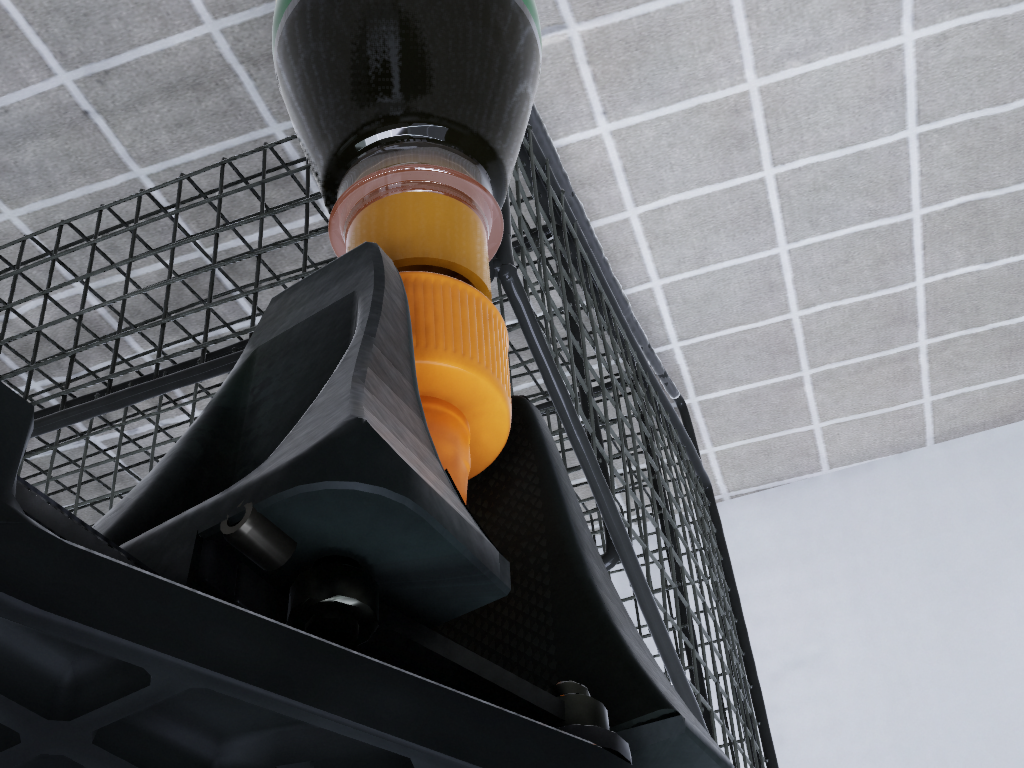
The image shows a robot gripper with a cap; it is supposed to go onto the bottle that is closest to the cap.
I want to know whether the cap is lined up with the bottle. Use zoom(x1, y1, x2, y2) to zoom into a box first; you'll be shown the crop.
zoom(240, 180, 550, 490)
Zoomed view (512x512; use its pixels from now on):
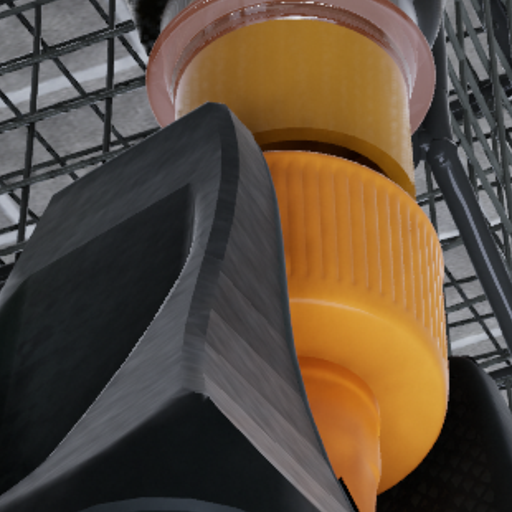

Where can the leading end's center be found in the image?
[284, 274]

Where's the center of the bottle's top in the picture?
[297, 212]

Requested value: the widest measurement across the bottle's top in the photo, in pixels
243 px

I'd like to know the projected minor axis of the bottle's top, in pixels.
160 px

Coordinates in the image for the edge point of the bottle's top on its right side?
[418, 207]

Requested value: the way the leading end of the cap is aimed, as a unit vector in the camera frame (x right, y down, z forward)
[-0.10, -0.68, 0.73]

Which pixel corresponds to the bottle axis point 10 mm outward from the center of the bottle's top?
[300, 286]

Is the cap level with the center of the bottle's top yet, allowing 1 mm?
No

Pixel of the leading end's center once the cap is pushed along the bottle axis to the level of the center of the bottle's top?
[281, 197]

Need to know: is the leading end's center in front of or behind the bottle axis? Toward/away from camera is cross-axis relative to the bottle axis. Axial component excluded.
In front

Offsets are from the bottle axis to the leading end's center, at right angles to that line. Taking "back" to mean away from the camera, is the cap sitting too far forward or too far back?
too far forward

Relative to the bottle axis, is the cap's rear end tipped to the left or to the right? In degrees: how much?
Right, 1°

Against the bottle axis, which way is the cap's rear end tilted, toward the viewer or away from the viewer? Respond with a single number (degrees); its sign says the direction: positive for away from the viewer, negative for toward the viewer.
-9

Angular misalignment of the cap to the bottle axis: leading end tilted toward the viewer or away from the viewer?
Away
